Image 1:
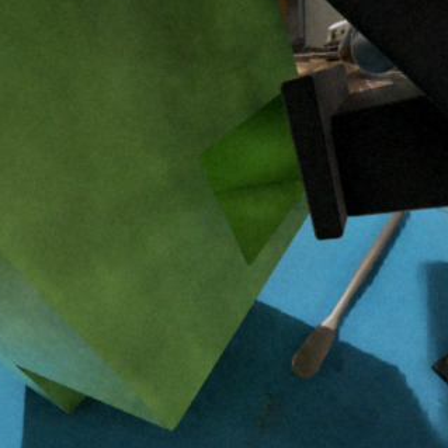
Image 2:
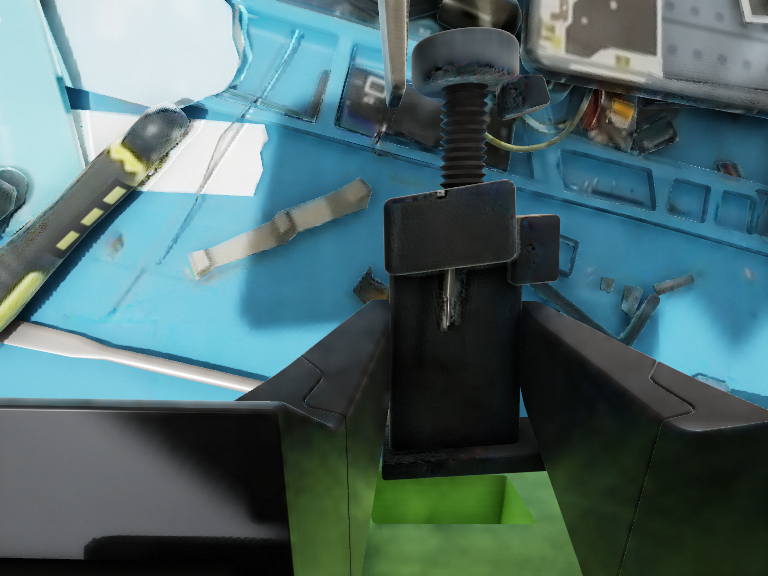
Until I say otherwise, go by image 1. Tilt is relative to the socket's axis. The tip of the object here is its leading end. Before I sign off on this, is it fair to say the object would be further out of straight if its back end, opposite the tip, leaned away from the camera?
Yes

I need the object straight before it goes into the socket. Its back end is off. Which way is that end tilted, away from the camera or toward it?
Away from the camera.

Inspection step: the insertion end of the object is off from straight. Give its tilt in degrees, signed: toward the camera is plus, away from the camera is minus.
8°

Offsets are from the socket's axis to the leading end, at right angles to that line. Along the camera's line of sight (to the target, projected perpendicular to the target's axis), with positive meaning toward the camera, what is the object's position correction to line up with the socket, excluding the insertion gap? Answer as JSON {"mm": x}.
{"mm": -2.4}

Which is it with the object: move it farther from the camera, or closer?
Move it farther from the camera, 2.4 mm.

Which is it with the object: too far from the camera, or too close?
Too close to the camera, 2.4 mm.

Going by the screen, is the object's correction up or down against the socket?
The correction is down on the screen.

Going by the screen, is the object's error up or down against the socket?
The error is up on the screen.

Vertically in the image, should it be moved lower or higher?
Lower
